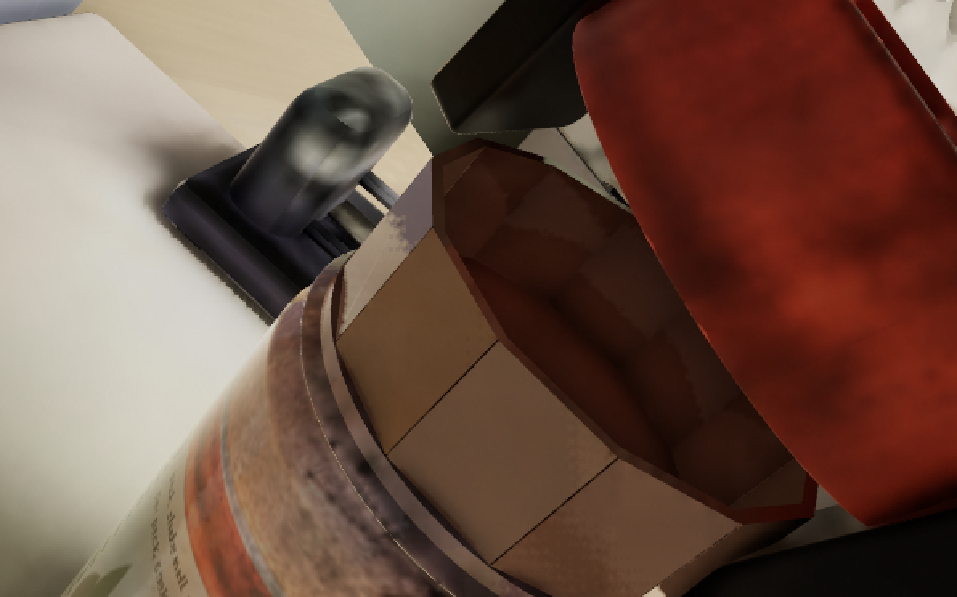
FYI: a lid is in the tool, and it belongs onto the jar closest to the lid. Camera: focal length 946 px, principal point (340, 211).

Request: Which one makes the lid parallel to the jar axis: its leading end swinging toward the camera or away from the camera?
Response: Away
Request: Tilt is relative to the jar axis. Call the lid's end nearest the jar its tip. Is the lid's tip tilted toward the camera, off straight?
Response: Yes.
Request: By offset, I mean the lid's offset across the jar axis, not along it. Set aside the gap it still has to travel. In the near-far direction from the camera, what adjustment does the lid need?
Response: Move it nearer the camera.
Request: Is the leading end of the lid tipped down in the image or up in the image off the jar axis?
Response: Up
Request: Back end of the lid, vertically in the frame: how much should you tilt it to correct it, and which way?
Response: 15.0°, up
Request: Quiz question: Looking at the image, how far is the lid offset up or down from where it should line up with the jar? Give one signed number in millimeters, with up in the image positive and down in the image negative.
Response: -4 mm
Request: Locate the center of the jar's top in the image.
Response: (627, 306)
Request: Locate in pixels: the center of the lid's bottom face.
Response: (739, 253)
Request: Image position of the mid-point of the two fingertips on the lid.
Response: (589, 338)
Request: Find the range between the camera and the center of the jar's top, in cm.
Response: 9.9 cm
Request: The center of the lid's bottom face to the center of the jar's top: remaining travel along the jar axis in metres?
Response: 0.010 m
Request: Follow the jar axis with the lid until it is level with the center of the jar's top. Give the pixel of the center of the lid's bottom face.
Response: (667, 319)
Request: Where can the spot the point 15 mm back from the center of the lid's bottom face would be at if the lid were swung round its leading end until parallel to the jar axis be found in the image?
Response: (862, 141)
